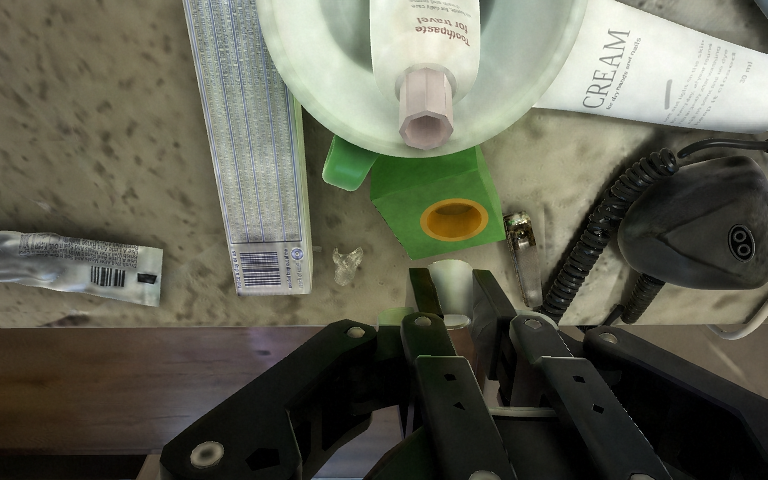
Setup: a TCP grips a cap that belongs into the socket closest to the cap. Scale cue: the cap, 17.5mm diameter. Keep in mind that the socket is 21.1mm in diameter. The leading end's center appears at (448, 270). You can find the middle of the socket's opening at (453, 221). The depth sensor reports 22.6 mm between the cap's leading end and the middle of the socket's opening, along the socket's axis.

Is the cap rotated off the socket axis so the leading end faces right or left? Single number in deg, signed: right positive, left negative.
0
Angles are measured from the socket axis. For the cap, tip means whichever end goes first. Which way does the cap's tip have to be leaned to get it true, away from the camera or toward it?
Away
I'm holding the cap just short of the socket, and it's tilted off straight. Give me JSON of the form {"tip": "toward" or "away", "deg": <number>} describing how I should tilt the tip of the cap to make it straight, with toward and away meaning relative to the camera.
{"tip": "away", "deg": 4}
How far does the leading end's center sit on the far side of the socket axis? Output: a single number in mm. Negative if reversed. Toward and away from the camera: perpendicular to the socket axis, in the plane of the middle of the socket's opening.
1
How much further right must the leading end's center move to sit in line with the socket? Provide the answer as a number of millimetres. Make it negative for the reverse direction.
3
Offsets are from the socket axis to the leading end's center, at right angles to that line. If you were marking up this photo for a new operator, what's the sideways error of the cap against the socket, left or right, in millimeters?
Left, 3 mm
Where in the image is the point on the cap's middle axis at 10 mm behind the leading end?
(449, 296)
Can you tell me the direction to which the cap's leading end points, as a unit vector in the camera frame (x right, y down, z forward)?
[0.01, -0.84, 0.55]
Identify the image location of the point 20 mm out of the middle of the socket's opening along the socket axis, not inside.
(457, 263)
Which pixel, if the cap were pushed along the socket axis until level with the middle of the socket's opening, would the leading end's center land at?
(445, 222)
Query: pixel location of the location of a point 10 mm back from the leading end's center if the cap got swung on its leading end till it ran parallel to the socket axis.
(449, 294)
